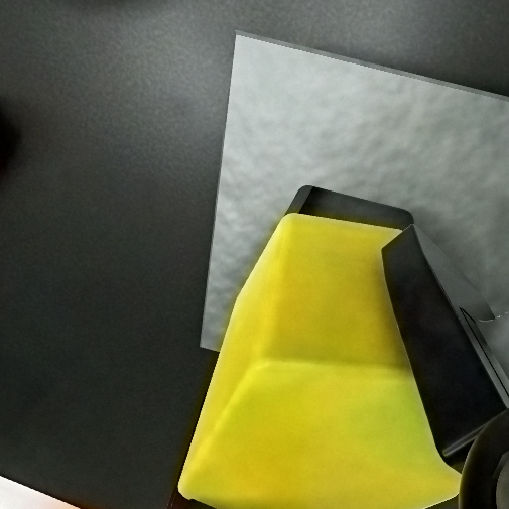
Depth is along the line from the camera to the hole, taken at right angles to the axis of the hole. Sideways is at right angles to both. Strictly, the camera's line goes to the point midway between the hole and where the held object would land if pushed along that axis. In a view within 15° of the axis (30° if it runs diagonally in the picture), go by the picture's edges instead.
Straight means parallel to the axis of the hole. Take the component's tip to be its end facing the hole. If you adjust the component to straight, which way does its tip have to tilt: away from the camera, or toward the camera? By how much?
Away from the camera, 3 degrees

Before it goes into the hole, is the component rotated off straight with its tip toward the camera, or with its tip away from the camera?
It's rotated with its tip toward the camera.

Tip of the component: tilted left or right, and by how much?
Left by 15°
